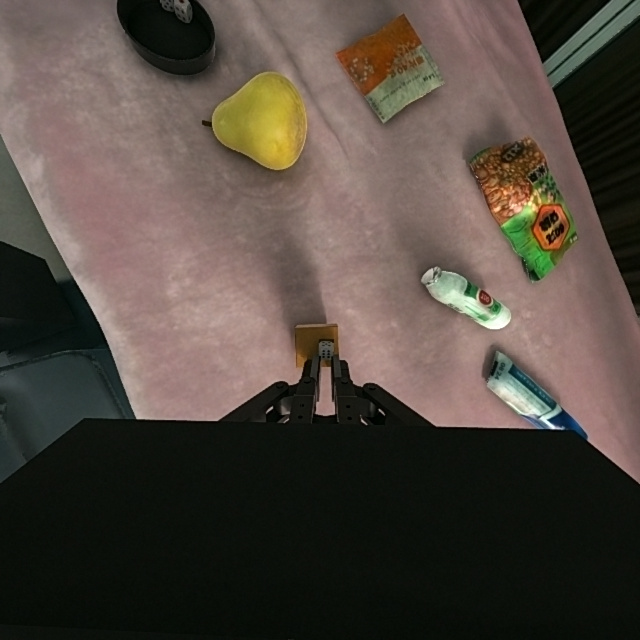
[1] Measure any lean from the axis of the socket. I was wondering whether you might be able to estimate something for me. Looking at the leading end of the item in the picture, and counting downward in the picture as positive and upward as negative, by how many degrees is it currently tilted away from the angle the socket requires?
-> -16°

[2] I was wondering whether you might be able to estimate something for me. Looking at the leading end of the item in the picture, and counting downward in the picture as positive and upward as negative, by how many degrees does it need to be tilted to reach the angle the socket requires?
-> +16°

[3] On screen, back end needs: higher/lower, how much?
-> Higher, 16°
